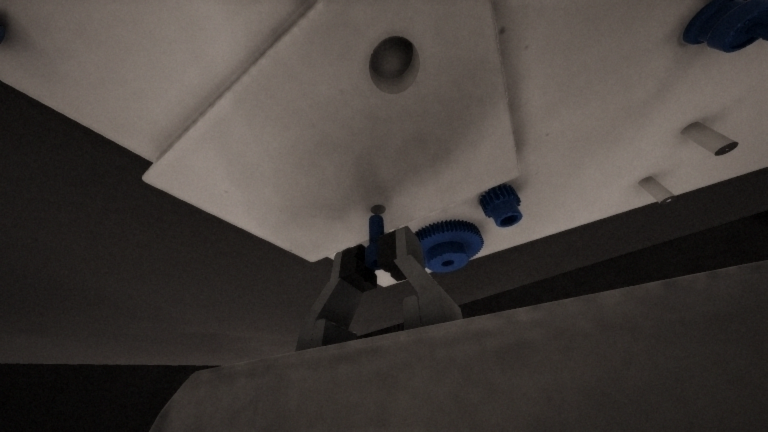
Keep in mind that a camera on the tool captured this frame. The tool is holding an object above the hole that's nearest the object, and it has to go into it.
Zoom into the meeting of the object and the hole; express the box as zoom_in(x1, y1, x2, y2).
zoom_in(320, 180, 420, 280)
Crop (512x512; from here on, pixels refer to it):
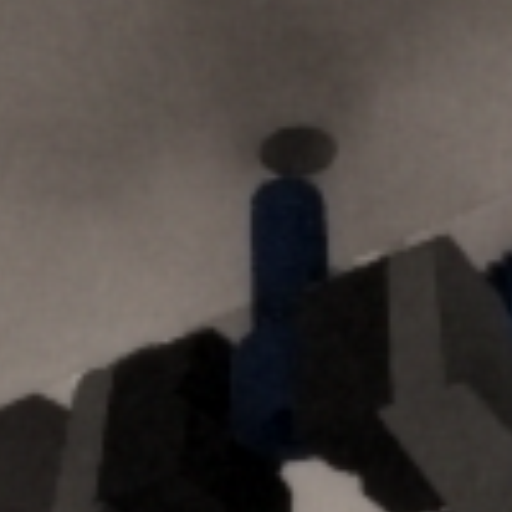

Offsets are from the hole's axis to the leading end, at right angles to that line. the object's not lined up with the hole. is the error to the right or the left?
to the left

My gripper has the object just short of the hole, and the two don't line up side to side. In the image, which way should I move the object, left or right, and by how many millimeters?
Right, 2 mm

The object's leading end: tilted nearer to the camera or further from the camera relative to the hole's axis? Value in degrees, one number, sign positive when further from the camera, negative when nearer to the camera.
4

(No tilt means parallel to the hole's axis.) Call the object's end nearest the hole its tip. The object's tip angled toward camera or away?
away

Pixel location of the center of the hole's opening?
(298, 153)

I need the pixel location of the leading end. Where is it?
(287, 201)

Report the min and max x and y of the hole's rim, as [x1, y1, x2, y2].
[259, 127, 337, 177]

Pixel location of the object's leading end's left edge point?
(250, 204)

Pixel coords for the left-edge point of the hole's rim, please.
(259, 156)

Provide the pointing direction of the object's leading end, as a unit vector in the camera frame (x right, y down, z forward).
[-0.07, -0.73, 0.68]

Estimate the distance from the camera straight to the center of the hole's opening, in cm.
13.1 cm

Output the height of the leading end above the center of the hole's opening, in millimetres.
7 mm

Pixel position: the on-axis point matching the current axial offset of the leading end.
(302, 200)

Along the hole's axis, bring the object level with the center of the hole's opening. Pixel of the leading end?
(284, 154)
